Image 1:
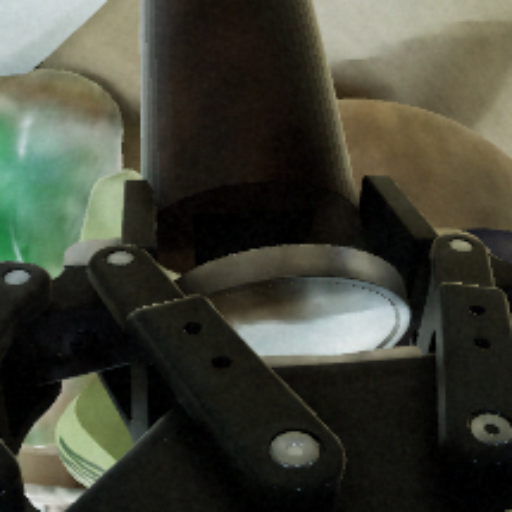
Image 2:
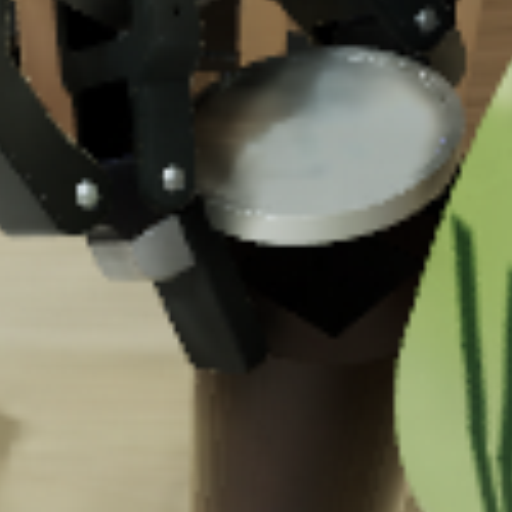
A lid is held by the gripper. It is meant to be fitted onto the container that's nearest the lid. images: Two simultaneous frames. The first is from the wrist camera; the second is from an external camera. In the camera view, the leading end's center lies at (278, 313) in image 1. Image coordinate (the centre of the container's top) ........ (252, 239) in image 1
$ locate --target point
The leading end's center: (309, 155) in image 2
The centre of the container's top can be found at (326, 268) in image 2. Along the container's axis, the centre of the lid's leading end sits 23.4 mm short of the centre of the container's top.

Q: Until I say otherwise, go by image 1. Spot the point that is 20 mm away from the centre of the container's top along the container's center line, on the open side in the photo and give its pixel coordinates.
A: (259, 315)
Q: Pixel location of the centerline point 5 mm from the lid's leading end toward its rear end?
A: (280, 333)
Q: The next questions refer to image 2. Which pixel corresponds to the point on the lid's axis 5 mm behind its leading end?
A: (309, 134)
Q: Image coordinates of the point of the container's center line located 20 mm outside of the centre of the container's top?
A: (336, 197)
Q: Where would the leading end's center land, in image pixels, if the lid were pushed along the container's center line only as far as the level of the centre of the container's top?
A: (299, 239)
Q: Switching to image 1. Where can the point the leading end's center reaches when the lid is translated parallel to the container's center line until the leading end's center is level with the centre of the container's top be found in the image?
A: (268, 219)
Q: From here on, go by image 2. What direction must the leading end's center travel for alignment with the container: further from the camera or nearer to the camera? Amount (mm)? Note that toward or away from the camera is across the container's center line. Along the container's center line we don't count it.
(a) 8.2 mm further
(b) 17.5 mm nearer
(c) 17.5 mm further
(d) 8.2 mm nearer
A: d
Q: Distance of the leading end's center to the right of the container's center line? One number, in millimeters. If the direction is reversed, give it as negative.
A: -6.1
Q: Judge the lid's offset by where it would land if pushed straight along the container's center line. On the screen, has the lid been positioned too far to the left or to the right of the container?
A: It has been positioned too far to the left.
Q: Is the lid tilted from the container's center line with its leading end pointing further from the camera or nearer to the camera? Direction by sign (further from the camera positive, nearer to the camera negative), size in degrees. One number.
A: -4
